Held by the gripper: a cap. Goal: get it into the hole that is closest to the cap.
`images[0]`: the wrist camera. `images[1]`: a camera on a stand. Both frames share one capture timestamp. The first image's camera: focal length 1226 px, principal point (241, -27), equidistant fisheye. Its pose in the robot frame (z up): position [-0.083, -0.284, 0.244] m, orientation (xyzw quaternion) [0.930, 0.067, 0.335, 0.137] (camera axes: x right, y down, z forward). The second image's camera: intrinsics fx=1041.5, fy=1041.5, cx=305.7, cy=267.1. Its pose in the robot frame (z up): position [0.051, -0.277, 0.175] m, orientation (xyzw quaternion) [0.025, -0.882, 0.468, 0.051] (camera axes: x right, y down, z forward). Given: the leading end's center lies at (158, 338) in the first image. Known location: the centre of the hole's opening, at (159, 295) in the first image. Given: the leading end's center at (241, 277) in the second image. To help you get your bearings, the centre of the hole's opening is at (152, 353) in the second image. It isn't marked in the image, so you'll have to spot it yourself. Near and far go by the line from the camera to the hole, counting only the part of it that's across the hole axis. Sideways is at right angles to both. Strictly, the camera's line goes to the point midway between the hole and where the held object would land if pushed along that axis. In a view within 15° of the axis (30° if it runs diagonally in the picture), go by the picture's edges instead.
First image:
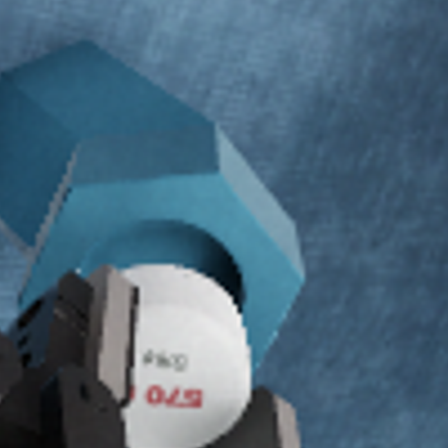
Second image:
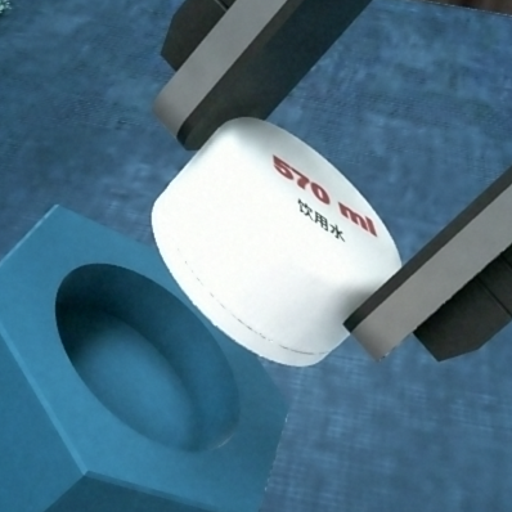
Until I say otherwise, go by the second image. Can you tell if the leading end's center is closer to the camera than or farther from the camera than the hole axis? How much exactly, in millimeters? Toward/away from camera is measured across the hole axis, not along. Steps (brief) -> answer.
The second image: leading end at (241, 277), hole at (152, 353)
The first image: leading end at (158, 338), hole at (159, 295)
Let g be the gap along the axis, d the offset away from the second image's camera, and s the offset downward in the second image
s ≈ 0.8 mm
In the second image it looks 16.5 mm out along the axis: 0.83 g + 0.55 d = 16.5
In the first image it looks 0.2 mm across the axis (right is positive): -0.51 d - 0.86 s = 0.2
Solving: g = 21.0 mm, d = -1.7 mm
=> 1.7 mm closer
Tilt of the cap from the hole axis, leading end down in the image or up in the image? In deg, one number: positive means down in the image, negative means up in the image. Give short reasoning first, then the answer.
Leading end at (241, 277)
10 mm back along its center line: (287, 231)
If it were straight, that would be at (288, 233)
The difference has a component of 2.3 px up in the image
At about 7.22 px/mm, that's 2.3 / 7.22 = 0.3 mm
Its rear end leans asin(0.3 / 10) = 2° that way, so its leading end points down in the image
=> +2
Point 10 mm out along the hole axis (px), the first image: (158, 319)
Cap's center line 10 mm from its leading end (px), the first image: (158, 366)
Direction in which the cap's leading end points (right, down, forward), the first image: [-0.06, -0.25, 0.97]
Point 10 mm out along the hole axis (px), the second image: (194, 314)
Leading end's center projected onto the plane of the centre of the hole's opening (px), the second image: (151, 362)
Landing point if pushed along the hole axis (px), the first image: (160, 287)
